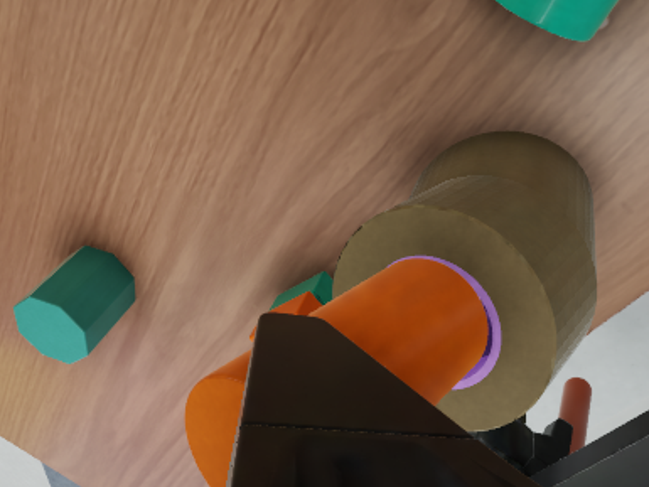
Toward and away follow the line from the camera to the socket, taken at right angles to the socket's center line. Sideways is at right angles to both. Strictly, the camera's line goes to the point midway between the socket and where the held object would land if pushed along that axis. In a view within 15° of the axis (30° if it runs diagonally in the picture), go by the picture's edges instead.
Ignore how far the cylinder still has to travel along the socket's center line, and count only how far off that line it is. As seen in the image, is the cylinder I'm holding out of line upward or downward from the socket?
upward
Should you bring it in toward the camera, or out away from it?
Out away from it
